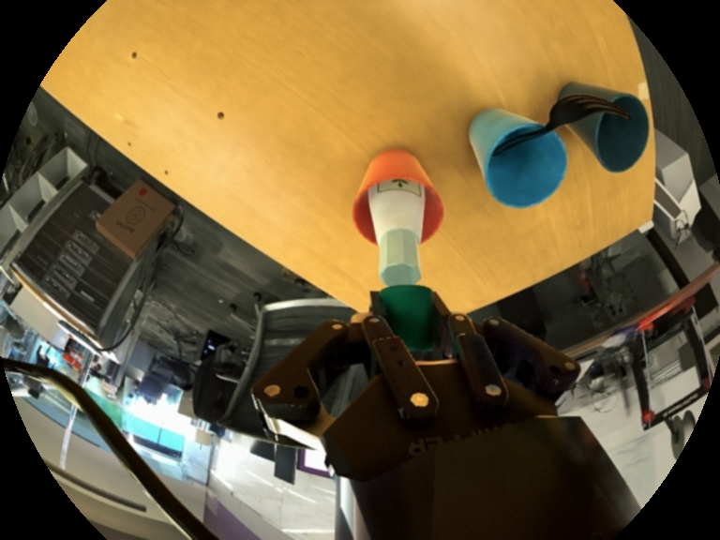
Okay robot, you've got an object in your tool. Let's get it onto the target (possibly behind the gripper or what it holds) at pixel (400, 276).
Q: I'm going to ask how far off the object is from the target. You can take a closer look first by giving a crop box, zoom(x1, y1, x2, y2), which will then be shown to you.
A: zoom(330, 230, 480, 380)
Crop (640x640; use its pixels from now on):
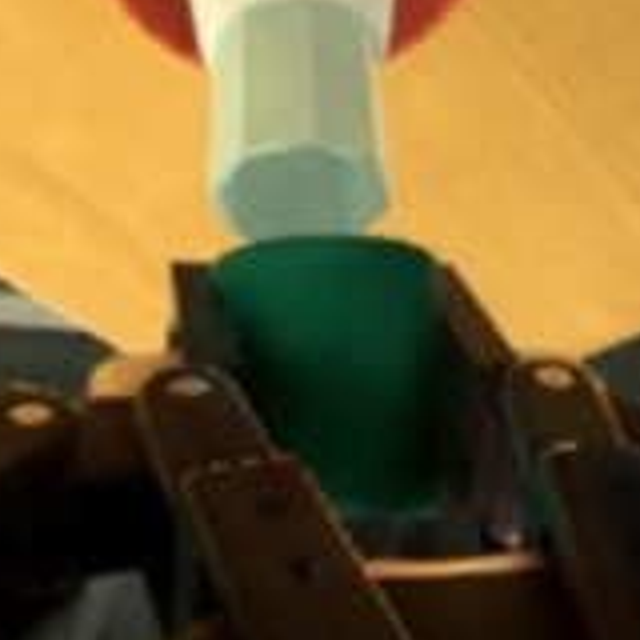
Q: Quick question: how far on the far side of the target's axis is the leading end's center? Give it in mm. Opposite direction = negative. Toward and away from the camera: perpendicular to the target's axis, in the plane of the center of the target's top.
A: -0.3
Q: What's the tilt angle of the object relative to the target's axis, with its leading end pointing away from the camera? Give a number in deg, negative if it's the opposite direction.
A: -22
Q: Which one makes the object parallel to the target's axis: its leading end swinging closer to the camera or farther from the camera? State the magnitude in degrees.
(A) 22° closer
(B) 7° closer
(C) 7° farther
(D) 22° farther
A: D
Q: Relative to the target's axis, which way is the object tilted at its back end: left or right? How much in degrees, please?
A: 1° left
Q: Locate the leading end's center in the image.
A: [325, 260]
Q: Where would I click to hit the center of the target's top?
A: [300, 200]
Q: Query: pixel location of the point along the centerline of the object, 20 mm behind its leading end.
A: [326, 393]
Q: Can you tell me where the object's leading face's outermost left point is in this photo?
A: [210, 262]
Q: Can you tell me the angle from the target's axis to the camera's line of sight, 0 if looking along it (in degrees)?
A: 51
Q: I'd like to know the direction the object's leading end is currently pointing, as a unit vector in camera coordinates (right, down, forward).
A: [0.03, -0.95, 0.31]
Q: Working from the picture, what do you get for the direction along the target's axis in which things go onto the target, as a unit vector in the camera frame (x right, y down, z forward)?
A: [0.07, -0.76, 0.65]
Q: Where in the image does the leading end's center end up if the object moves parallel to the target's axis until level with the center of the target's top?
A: [322, 198]
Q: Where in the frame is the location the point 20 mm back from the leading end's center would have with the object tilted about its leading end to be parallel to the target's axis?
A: [329, 376]
